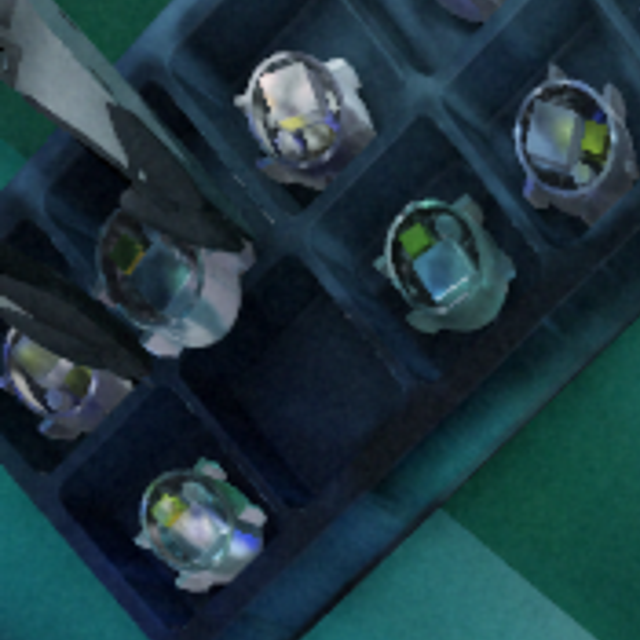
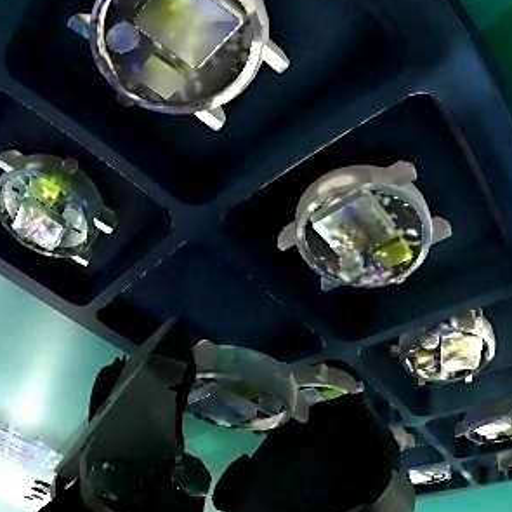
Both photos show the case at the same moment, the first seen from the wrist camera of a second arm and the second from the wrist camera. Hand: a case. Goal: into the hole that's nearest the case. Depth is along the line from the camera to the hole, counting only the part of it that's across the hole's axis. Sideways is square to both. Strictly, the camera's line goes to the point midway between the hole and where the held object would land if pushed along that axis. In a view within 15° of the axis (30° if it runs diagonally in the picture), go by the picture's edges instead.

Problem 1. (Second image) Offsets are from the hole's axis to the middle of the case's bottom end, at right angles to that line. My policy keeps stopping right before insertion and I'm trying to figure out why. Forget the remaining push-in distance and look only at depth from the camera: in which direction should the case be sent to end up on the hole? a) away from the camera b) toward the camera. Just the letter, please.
a
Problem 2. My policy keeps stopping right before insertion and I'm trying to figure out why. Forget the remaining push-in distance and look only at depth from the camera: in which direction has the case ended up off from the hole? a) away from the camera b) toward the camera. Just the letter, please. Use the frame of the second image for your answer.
b
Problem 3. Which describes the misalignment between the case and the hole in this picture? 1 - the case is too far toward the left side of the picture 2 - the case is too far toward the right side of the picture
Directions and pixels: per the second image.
2
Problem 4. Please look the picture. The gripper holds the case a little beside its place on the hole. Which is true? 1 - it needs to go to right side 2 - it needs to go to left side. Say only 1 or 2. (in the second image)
2
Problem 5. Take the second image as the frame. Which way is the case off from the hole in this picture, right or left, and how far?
Right, 13.1 mm
